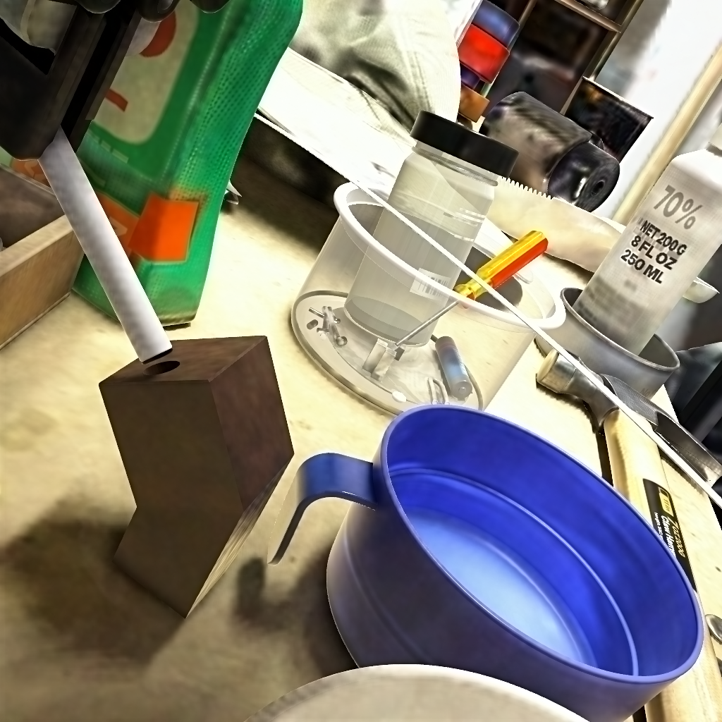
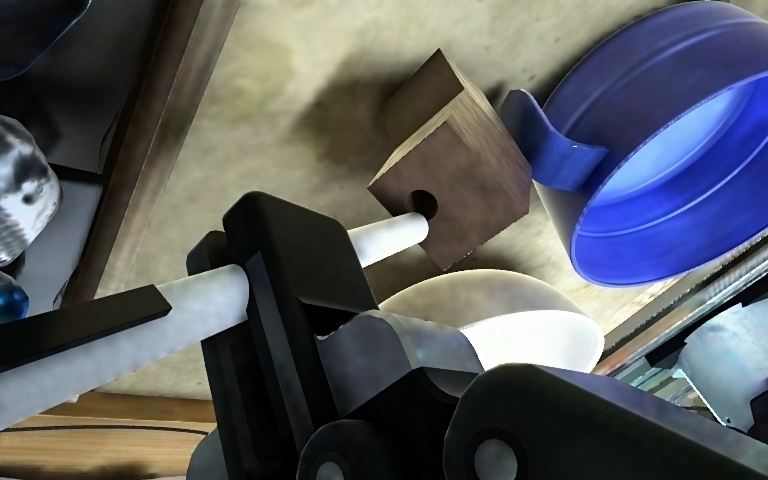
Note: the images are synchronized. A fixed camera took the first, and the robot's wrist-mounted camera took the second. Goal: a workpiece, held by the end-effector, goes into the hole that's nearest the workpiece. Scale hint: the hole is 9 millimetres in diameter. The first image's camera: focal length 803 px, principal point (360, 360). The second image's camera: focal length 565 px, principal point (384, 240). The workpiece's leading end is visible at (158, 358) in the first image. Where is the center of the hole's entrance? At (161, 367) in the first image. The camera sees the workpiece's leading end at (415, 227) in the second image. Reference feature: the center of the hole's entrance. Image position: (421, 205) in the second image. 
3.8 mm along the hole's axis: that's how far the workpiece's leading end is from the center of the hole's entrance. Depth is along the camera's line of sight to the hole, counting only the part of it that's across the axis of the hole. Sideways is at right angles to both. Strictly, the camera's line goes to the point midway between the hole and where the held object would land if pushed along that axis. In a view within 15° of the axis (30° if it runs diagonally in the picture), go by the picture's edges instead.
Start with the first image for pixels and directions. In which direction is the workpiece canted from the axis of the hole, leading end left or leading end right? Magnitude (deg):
right, 10.7°

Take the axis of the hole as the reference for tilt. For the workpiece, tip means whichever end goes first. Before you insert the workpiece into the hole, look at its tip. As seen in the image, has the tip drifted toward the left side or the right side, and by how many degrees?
The right side, 10.7 degrees

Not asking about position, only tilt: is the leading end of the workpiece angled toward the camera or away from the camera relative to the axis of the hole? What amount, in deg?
toward, 16.0°

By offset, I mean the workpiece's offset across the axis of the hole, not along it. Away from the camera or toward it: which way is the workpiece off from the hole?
toward
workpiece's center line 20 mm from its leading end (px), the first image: (119, 282)
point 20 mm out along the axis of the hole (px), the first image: (139, 289)
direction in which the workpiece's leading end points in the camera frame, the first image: [0.43, 0.90, 0.12]
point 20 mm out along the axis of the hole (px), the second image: (404, 239)
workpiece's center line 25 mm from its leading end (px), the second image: (378, 240)
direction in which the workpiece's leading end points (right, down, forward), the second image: [0.38, -0.14, 0.91]
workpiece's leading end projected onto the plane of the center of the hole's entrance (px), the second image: (418, 221)
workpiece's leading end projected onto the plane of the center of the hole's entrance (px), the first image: (162, 373)

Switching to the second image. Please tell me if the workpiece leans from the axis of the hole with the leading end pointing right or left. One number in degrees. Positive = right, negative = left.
14.4

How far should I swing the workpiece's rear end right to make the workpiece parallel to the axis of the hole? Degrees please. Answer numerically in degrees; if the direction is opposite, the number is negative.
14.4
